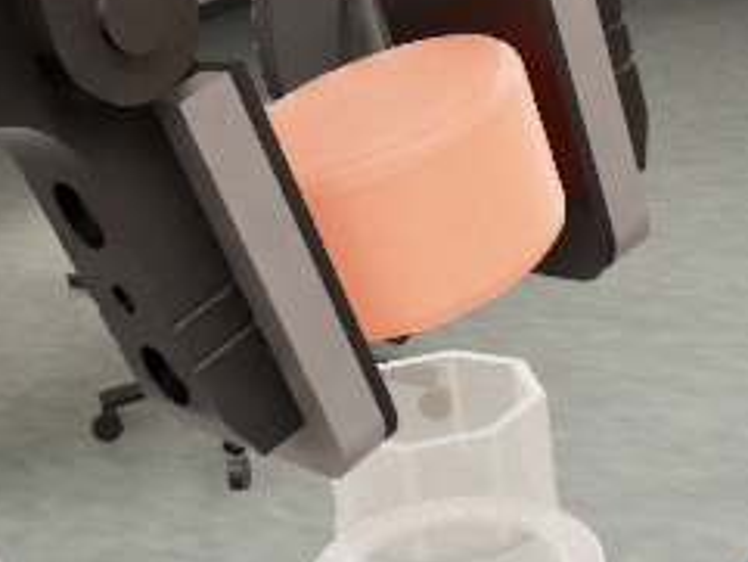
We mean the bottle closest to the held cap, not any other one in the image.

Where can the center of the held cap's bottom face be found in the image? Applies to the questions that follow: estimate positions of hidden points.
(421, 263)
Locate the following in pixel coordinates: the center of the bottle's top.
(429, 396)
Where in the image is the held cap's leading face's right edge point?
(568, 210)
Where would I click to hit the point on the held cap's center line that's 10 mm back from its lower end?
(384, 170)
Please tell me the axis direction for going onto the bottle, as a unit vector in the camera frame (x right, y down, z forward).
[0.16, 0.87, 0.46]
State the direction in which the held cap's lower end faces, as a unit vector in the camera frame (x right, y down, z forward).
[0.37, 0.77, 0.51]
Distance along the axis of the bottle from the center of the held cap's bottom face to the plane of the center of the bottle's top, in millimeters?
15.6 mm
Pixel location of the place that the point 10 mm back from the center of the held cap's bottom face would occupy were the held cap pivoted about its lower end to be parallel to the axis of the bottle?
(407, 161)
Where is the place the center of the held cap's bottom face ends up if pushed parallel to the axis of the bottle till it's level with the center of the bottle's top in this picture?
(440, 410)
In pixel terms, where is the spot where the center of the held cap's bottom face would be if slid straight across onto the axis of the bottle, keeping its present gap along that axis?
(410, 252)
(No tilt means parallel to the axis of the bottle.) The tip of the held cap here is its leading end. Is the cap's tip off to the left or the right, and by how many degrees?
The right, 13°
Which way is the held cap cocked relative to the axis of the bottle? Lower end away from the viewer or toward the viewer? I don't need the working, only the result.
away
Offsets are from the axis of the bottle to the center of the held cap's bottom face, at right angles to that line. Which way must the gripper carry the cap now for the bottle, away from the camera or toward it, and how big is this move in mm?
Away from the camera, 3.7 mm.
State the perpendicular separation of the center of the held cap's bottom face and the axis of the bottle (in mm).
3.8 mm
